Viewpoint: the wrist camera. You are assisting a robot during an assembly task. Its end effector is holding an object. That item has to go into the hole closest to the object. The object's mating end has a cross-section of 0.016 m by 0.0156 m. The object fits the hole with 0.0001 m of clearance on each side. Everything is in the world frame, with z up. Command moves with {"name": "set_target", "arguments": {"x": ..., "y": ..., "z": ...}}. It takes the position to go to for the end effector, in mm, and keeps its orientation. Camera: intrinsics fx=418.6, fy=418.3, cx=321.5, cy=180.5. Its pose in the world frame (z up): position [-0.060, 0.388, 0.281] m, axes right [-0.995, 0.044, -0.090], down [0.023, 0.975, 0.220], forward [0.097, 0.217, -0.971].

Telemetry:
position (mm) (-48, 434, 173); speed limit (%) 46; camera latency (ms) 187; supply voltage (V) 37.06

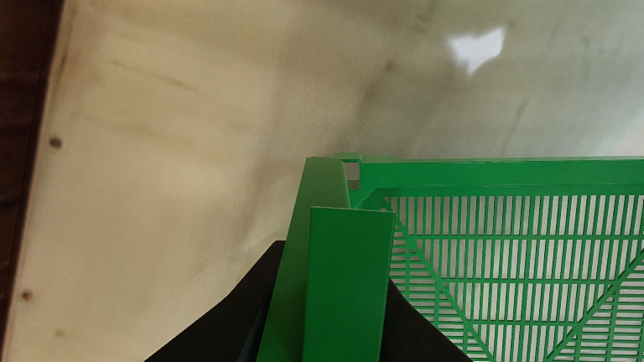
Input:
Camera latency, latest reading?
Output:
187 ms
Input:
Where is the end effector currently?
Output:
(-48, 434, 173)
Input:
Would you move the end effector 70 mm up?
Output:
{"name": "set_target", "arguments": {"x": -48, "y": 434, "z": 243}}
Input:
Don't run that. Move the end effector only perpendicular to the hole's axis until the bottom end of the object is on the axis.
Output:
{"name": "set_target", "arguments": {"x": -58, "y": 439, "z": 173}}
